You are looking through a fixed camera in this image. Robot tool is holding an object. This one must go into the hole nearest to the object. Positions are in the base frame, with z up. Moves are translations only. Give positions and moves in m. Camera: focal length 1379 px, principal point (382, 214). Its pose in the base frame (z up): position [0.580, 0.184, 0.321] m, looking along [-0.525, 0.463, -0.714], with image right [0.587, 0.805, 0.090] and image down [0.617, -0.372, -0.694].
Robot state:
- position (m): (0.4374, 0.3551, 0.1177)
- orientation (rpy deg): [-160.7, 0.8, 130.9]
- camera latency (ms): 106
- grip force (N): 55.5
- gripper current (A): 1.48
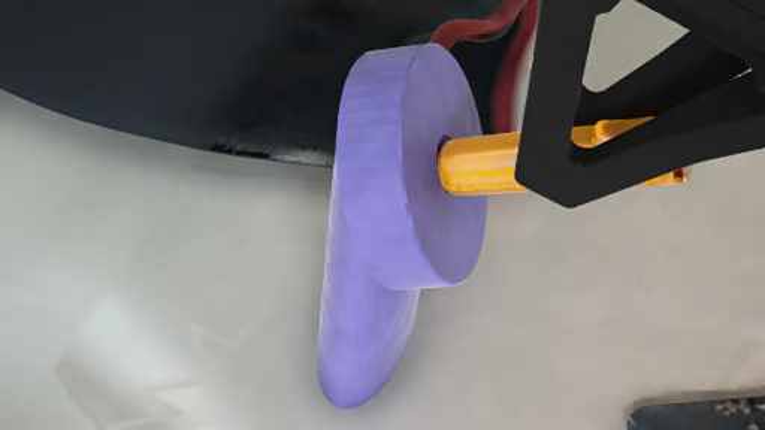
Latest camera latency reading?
106 ms
